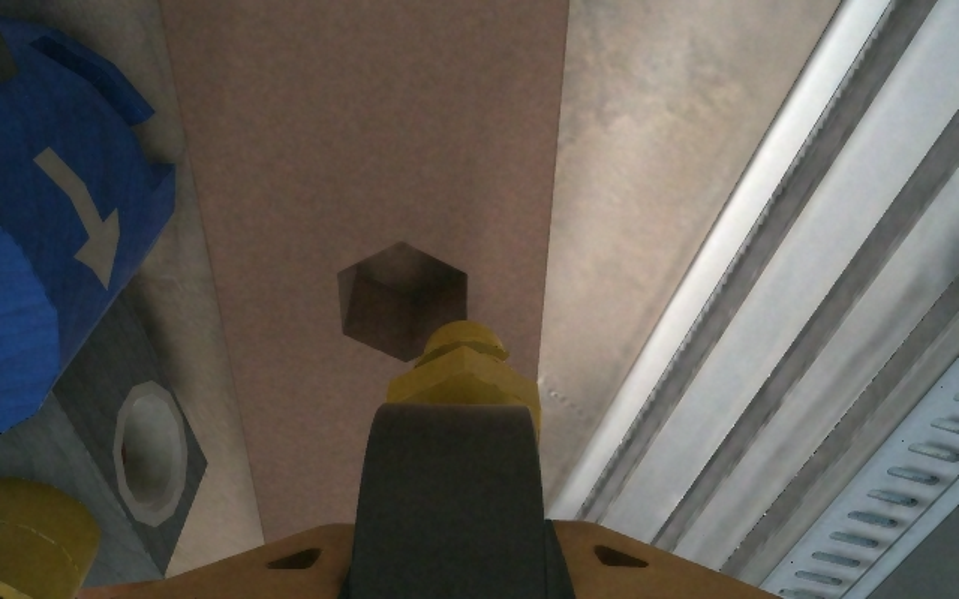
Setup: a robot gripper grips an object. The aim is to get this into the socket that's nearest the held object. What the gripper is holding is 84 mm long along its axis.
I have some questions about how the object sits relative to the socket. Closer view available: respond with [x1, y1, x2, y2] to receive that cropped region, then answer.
[270, 49, 820, 599]
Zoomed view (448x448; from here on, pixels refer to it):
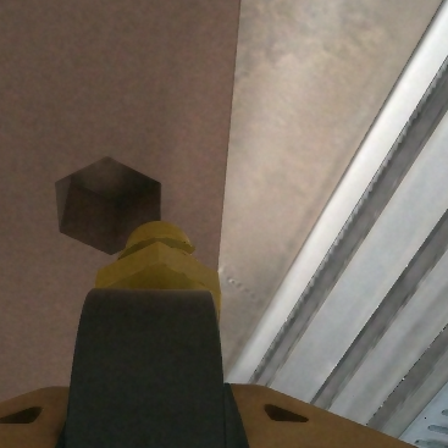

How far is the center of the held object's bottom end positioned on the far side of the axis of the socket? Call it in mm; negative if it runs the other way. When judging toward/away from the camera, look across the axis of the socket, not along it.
1.8

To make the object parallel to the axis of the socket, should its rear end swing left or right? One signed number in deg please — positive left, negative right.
-1

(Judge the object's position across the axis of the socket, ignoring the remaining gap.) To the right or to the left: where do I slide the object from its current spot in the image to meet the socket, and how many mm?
To the left, 12.3 mm

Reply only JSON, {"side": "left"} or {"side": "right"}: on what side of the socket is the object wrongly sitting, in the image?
{"side": "right"}

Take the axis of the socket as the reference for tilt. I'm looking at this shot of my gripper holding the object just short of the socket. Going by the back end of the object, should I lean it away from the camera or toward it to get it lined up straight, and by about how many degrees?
Away from the camera, 6°

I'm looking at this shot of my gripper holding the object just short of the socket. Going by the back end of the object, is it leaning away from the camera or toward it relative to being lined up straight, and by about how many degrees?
Toward the camera, 6°
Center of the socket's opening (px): [109, 208]
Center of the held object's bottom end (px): [158, 245]
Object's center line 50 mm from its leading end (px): [155, 404]
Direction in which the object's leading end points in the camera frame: [-0.01, -0.45, 0.89]
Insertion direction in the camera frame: [-0.02, -0.54, 0.84]

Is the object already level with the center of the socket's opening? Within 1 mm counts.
No
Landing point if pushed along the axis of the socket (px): [158, 216]
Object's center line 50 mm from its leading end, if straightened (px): [159, 427]
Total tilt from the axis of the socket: 6°
